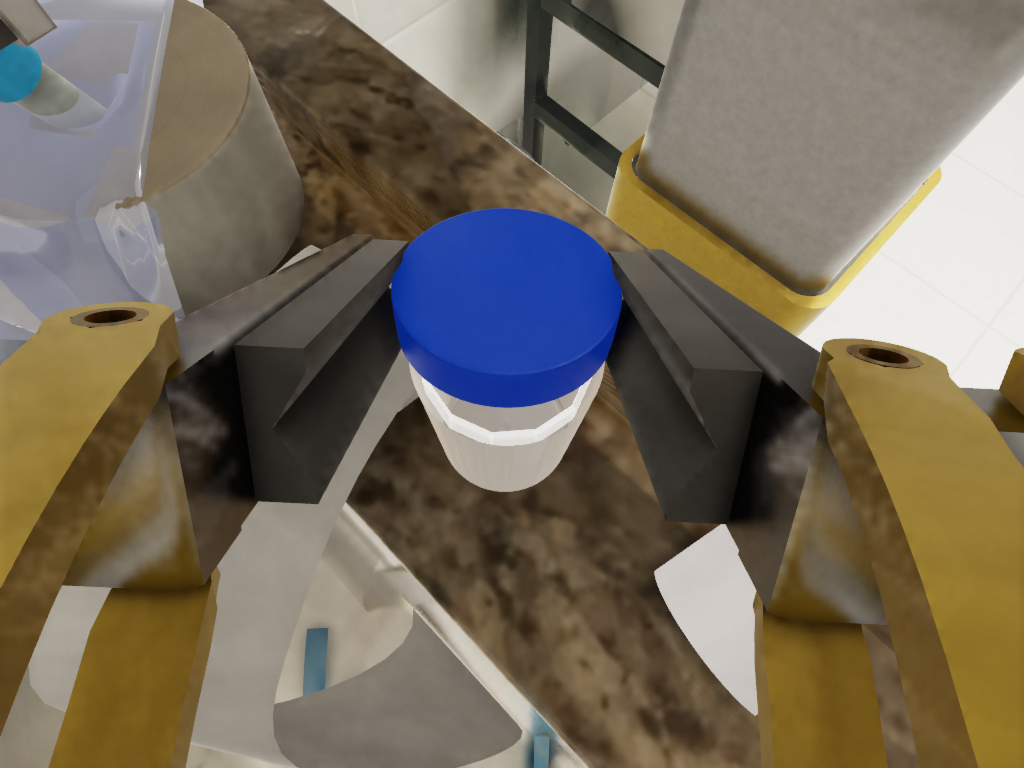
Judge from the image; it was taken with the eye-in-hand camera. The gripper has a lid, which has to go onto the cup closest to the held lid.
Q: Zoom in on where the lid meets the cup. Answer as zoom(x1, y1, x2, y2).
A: zoom(340, 70, 720, 450)
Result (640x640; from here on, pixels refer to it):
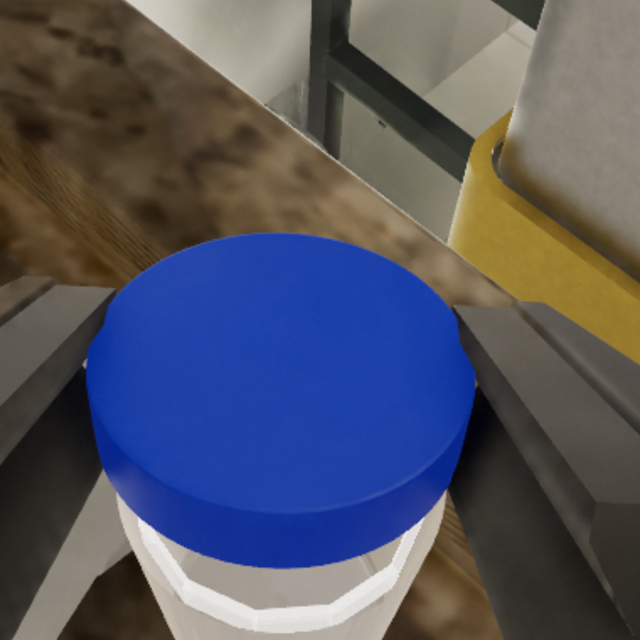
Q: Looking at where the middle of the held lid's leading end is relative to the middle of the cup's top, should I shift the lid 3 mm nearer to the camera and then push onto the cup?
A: Not yet. Tilt the lid's tail end 12 degrees nearer to the camera, pivoting on its leading end. Then make that move, and push it straight on.
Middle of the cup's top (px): x=281, y=480
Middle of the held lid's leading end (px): x=279, y=415
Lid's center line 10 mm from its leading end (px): x=282, y=358
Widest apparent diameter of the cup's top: 291 px
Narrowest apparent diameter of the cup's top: 261 px
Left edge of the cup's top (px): x=133, y=476
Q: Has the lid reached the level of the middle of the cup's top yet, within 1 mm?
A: No
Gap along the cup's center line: 12 mm
